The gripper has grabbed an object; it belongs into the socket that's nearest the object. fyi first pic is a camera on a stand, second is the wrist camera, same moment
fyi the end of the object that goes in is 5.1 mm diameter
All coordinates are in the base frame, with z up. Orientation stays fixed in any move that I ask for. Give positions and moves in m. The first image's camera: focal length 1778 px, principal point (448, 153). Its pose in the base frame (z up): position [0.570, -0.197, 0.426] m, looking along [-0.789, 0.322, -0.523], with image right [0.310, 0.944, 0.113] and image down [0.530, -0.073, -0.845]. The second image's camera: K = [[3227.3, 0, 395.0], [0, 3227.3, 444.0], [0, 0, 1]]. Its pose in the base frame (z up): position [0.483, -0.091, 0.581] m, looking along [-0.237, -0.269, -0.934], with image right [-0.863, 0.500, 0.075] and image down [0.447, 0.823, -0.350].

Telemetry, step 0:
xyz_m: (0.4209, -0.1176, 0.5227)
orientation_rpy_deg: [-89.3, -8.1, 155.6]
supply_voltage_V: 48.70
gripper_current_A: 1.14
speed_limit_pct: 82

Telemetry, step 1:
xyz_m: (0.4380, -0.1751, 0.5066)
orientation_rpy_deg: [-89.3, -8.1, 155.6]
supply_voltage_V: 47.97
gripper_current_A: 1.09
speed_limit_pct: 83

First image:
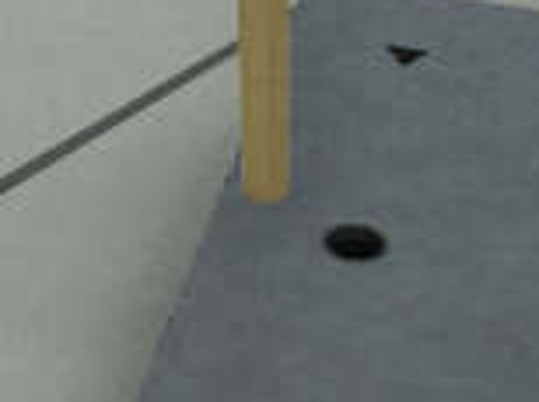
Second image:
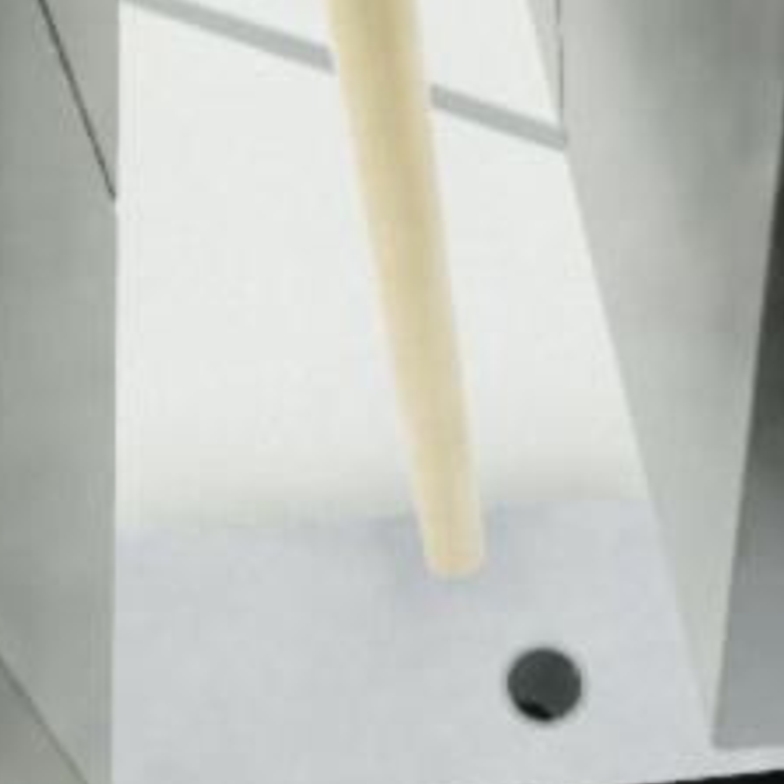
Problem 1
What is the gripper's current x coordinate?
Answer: 0.4380 m

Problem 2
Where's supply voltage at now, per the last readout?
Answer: 47.97 V

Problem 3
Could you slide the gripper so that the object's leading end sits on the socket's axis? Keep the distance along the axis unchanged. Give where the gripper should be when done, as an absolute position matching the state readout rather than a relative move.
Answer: (0.4346, -0.1635, 0.5066)

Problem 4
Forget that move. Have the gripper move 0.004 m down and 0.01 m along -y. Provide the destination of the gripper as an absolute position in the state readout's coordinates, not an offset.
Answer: (0.4380, -0.1851, 0.5026)

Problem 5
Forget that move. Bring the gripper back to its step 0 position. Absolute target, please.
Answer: (0.4209, -0.1176, 0.5227)
